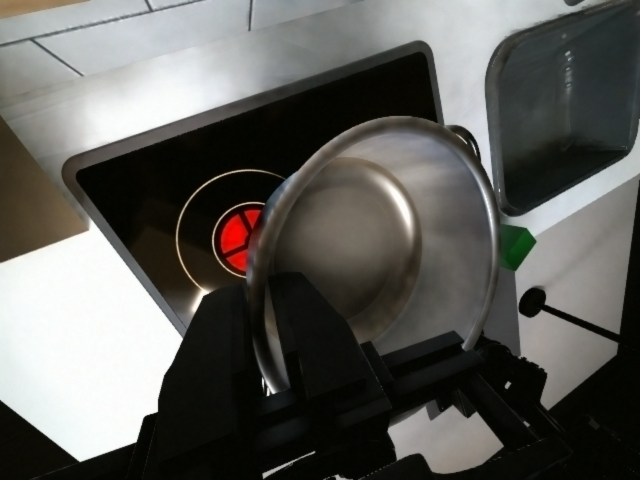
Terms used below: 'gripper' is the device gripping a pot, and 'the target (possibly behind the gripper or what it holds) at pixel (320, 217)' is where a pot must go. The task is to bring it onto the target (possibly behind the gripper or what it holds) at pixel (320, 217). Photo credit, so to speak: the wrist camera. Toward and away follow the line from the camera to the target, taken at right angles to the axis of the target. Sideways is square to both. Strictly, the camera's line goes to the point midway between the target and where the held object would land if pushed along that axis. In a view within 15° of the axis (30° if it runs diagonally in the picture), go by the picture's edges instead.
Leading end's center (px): (340, 257)
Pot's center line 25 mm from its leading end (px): (366, 268)
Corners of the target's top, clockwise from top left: (69, 172), (425, 48), (458, 242), (221, 376)
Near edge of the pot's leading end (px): (270, 216)
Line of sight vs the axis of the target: 20°
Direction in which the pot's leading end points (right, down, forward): [-0.43, -0.14, 0.89]
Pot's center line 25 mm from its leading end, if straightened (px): (361, 273)
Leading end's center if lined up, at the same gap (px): (354, 233)
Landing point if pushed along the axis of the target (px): (311, 234)
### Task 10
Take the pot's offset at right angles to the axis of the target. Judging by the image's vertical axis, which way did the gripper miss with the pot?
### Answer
Down
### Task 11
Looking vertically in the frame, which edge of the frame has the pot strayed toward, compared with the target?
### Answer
The bottom edge
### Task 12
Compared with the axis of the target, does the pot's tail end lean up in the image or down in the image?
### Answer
Up
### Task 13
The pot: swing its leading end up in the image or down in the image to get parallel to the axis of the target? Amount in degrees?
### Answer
8° up
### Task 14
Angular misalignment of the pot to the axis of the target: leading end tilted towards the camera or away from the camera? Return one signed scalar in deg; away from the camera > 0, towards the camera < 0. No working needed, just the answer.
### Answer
-4
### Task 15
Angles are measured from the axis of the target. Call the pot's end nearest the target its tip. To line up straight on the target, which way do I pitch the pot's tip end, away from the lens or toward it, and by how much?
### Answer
Away from the lens, 4°
